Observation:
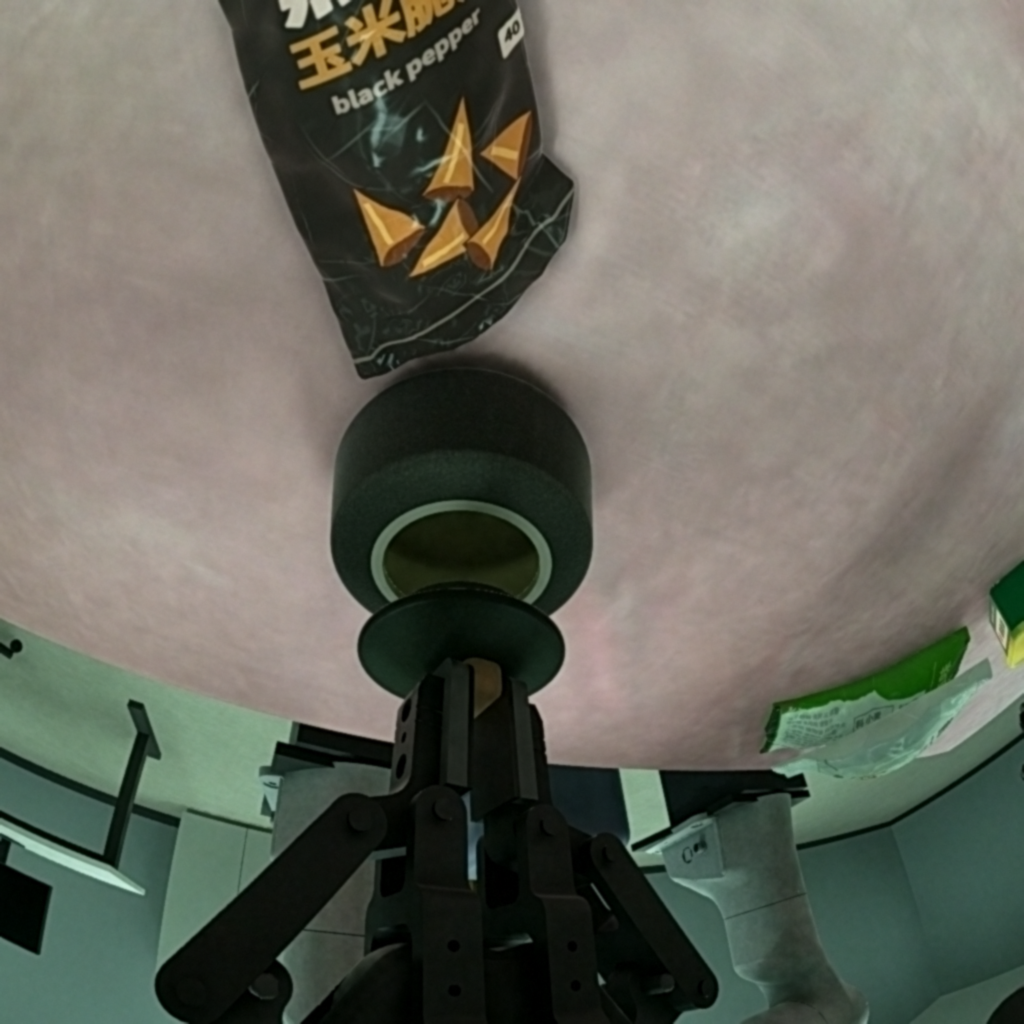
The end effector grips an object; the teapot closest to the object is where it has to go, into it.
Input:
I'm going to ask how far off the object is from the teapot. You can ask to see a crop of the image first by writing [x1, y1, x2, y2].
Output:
[290, 440, 580, 730]
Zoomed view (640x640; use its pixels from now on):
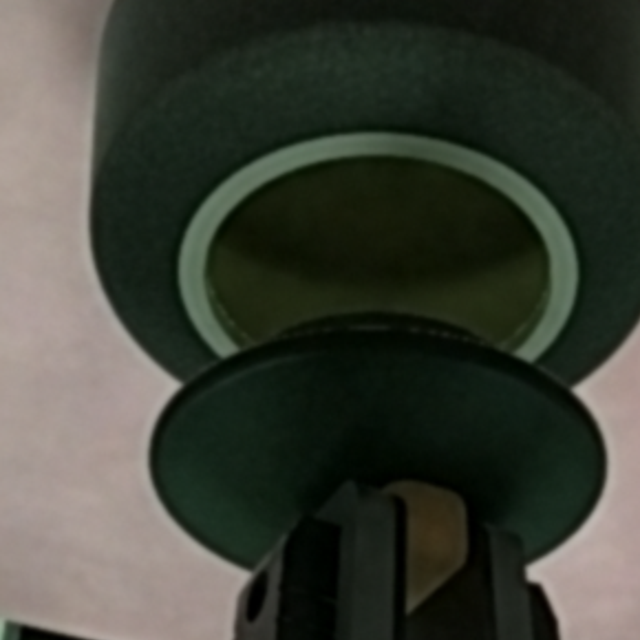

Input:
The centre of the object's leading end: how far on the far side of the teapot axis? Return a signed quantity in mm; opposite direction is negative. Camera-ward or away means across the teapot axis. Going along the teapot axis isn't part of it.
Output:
5.1

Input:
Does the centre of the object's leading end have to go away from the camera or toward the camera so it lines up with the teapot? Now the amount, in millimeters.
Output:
toward, 5.1 mm

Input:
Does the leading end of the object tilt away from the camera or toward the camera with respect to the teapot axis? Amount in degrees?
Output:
toward, 1 degree

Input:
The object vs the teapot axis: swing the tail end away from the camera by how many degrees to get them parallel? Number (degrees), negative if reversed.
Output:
-1

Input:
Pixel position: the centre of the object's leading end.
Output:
(378, 411)

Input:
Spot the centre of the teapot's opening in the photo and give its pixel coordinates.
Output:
(378, 290)

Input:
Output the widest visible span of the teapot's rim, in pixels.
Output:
348 px

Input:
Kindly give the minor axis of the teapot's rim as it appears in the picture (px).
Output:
243 px

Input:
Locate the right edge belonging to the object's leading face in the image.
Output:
(530, 412)

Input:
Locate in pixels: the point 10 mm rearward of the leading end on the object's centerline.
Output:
(377, 471)

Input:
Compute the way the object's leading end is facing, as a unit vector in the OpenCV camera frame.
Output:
[-0.05, -0.65, 0.76]

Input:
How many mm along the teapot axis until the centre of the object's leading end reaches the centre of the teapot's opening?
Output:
18.1 mm

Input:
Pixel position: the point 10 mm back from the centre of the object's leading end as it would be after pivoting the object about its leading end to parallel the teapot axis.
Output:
(378, 470)

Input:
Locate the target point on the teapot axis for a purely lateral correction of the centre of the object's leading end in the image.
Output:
(377, 387)

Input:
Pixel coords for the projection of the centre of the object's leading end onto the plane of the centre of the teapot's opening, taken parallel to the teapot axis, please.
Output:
(378, 314)
